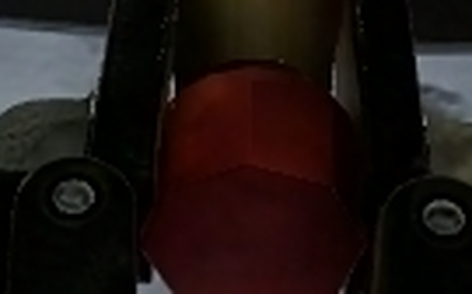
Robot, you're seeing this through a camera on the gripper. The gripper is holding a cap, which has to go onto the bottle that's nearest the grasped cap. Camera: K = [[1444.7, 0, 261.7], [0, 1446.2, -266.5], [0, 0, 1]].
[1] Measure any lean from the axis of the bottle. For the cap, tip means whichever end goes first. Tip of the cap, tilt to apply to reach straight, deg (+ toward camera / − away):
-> 4°
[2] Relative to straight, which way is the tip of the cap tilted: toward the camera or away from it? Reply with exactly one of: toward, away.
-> away
